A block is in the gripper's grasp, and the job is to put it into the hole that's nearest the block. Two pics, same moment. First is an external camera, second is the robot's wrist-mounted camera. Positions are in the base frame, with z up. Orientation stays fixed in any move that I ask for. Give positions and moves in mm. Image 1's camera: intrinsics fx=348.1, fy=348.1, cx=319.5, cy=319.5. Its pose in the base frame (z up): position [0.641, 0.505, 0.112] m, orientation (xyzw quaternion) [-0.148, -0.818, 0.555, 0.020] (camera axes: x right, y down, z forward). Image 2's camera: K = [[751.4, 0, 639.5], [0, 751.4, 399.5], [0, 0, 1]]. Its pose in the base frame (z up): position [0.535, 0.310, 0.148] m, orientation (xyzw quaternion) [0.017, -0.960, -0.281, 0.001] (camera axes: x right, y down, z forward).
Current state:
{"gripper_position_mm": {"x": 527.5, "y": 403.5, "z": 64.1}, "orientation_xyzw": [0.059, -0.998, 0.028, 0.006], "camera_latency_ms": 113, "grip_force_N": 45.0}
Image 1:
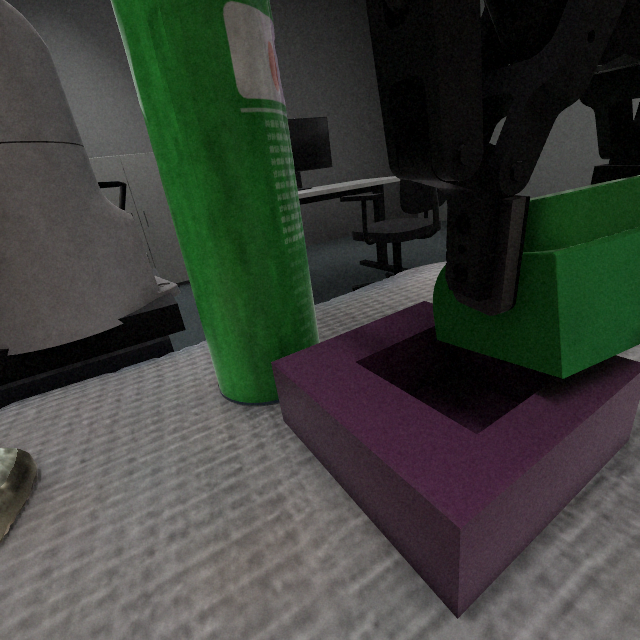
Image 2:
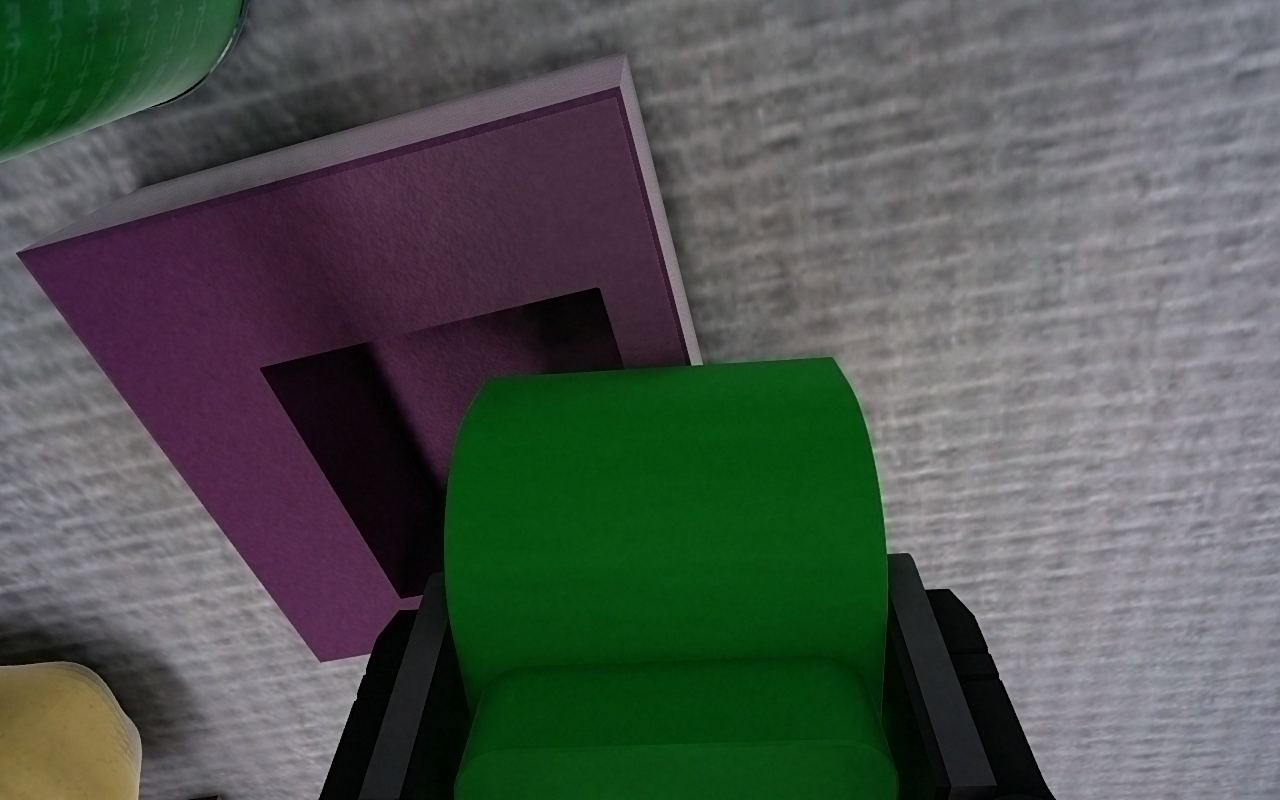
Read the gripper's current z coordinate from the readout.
64.1
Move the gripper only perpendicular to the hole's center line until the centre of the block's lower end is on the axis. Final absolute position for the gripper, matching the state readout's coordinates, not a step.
{"x": 562.3, "y": 398.1, "z": 64.1}
